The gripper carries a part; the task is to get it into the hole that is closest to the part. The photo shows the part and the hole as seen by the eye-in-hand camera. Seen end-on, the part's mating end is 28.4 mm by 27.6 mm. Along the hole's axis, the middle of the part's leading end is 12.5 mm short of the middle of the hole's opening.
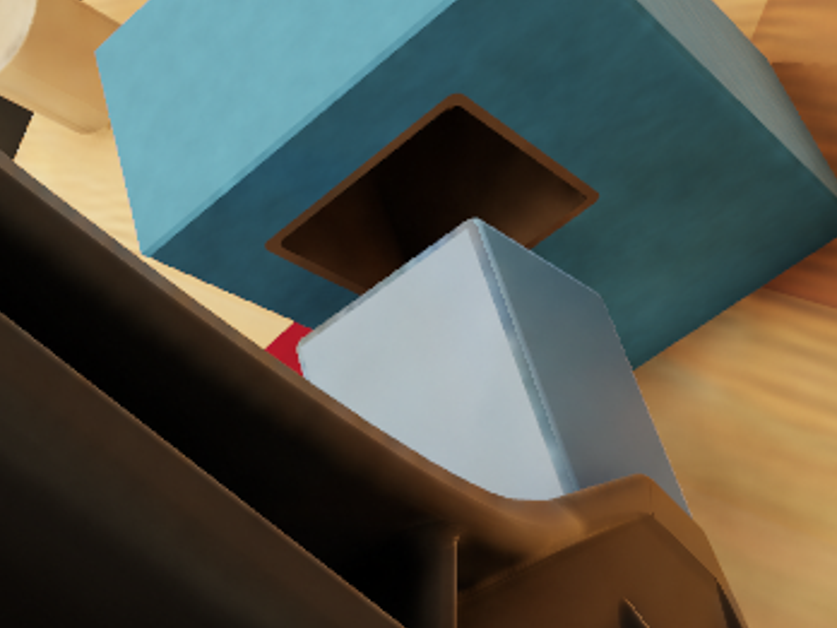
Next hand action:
Shift the part 2.5 mm right and 1.9 mm toward the camera. Then slide it straight in.
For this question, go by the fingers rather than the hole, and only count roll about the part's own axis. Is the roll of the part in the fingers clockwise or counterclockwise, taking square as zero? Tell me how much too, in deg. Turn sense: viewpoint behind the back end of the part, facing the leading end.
Counterclockwise, 1°
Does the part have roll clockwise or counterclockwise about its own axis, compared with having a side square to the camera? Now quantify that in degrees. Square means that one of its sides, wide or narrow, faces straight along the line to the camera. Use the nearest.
Counterclockwise, 28°
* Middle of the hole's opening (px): (438, 220)
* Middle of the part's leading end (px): (451, 315)
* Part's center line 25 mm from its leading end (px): (511, 494)
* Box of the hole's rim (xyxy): [276, 102, 589, 318]
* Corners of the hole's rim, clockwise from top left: (276, 244), (454, 102), (589, 198), (424, 318)
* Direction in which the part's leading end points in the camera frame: [-0.28, -0.82, 0.49]
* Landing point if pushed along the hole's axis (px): (422, 236)
